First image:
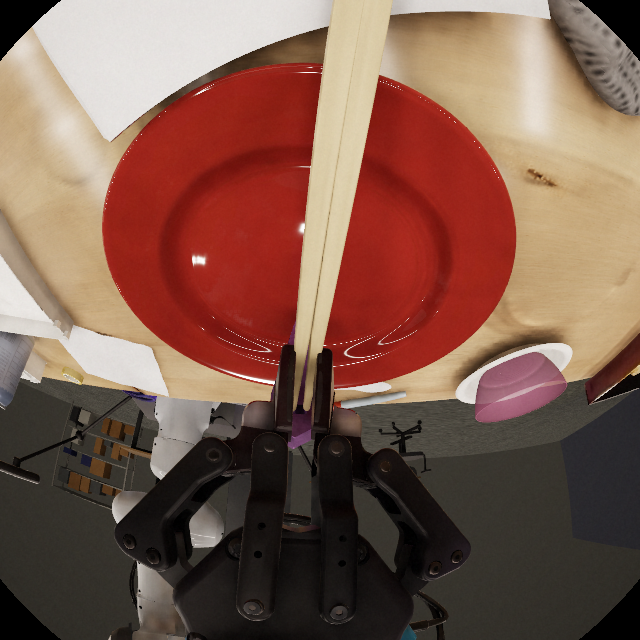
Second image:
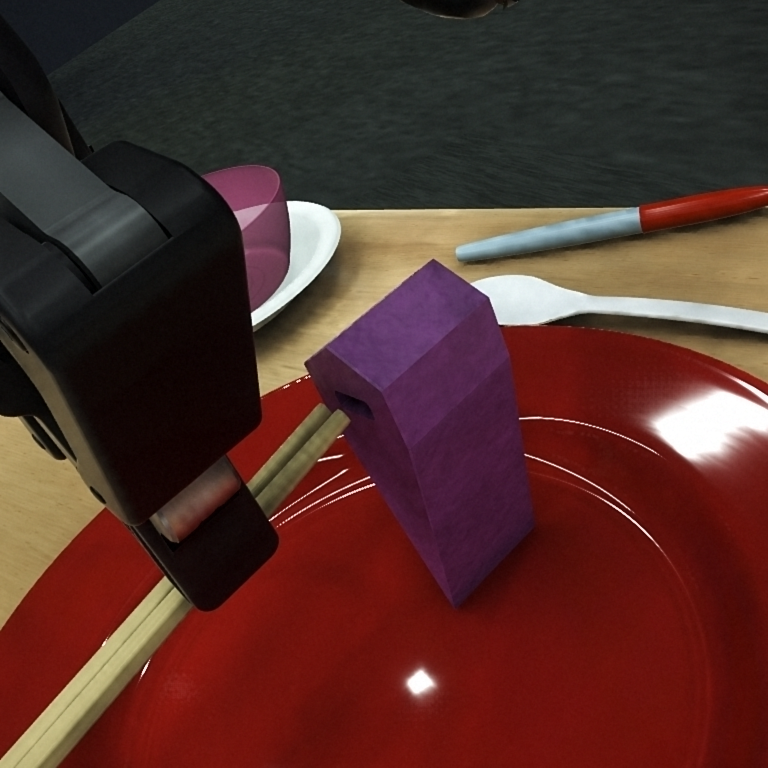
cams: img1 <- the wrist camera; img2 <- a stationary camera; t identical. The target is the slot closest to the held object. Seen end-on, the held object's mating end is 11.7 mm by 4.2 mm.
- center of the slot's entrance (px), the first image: (295, 409)
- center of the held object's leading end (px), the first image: (299, 407)
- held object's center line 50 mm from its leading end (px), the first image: (307, 351)
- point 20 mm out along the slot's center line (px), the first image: (296, 397)
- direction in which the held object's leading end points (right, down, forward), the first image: [-0.12, 0.72, 0.68]
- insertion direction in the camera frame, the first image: [-0.11, 0.59, 0.80]
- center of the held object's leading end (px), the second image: (335, 412)
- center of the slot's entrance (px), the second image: (354, 405)
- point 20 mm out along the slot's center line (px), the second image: (291, 460)
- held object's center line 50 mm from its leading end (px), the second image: (186, 582)
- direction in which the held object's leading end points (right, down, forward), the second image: [0.62, -0.72, 0.30]
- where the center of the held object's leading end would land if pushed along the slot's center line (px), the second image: (347, 401)
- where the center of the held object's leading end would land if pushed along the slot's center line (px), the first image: (299, 410)

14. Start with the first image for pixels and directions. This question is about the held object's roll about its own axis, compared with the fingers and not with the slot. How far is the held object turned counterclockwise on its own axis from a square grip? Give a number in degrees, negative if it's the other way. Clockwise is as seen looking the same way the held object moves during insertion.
7

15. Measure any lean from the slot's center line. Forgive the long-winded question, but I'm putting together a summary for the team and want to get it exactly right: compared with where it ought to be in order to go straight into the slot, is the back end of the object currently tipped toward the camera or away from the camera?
Away

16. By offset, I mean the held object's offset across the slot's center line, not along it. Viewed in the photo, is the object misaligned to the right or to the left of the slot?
Right

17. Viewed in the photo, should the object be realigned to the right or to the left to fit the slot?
Left

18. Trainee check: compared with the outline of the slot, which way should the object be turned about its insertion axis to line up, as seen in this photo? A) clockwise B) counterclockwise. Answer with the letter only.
A
